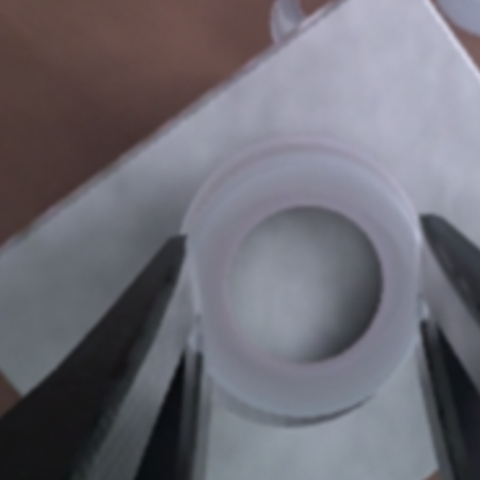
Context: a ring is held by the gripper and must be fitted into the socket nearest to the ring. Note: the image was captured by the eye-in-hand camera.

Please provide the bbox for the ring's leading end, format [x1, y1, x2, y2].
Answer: [179, 134, 422, 383]
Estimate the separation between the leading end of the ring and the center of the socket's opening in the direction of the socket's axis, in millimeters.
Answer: 4.9
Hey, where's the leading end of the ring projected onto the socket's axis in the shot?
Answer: (297, 323)
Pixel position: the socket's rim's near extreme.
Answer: (281, 192)
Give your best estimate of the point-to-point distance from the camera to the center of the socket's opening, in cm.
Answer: 12.1 cm
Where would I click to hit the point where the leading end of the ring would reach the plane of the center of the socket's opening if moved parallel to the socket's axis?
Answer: (300, 246)
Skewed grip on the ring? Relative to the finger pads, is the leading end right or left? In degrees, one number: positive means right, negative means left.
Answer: 0
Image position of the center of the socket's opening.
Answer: (296, 311)
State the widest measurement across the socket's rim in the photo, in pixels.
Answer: 245
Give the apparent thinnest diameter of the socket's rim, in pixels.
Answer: 232
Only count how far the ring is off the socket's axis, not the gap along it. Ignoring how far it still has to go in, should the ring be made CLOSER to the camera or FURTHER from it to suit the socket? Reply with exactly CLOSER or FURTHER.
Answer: FURTHER
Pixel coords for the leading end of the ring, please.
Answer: (302, 256)
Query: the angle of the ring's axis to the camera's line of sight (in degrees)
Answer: 13
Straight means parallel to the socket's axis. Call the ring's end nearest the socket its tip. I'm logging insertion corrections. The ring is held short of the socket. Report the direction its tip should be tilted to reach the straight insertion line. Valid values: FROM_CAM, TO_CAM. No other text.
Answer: TO_CAM
